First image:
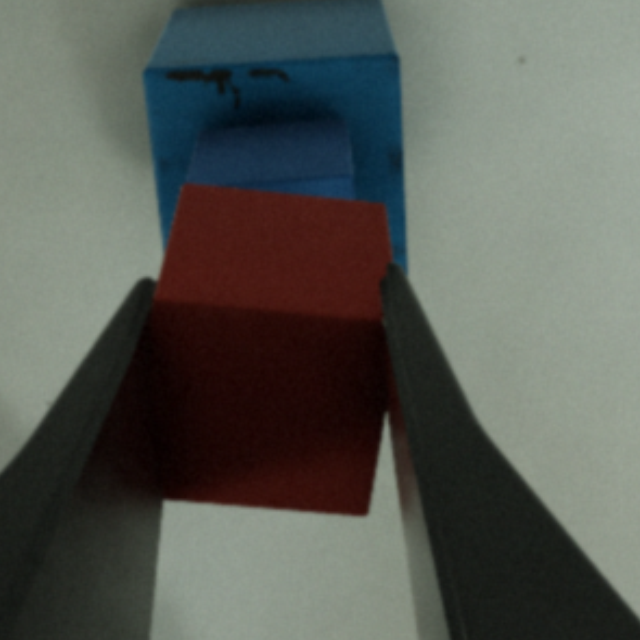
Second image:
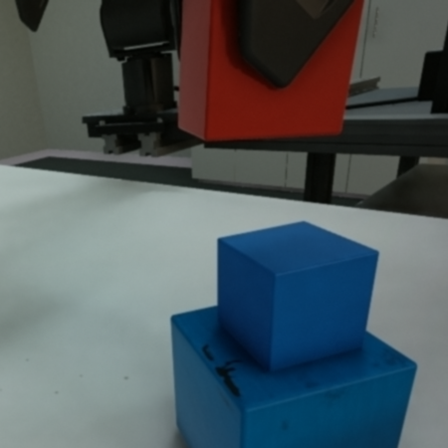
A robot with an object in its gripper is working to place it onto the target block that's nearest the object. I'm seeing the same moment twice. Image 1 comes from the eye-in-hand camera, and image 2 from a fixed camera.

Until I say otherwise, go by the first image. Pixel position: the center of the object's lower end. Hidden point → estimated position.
(274, 280)
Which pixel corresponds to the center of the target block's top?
(275, 259)
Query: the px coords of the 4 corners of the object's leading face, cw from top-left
(182, 180), (386, 201), (359, 372), (168, 355)
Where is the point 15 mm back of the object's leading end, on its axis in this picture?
(270, 344)
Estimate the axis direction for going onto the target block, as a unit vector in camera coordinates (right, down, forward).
[-0.01, -0.31, 0.95]
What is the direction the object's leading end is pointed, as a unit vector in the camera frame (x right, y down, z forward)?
[-0.01, -0.38, 0.93]
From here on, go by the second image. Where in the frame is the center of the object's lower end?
(250, 131)
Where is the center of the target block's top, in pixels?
(291, 243)
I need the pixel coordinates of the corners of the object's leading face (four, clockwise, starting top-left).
(177, 128), (284, 123), (341, 134), (204, 141)
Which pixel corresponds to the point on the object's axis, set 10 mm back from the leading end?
(254, 84)
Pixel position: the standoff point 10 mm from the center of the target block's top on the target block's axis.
(294, 206)
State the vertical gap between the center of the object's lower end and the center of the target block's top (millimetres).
30
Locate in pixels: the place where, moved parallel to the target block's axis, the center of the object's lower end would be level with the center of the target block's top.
(246, 249)
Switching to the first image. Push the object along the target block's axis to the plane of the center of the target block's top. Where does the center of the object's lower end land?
(280, 194)
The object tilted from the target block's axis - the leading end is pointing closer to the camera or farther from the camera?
Closer
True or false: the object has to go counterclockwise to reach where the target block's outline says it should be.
True.
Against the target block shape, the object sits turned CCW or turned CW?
CW
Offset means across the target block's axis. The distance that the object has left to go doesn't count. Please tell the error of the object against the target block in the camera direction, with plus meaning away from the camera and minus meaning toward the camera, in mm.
-12 mm
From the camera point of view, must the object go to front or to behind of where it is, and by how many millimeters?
To behind, 12 mm
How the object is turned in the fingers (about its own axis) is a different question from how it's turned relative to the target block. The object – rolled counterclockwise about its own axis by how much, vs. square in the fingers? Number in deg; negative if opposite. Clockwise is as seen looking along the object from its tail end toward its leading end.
-10
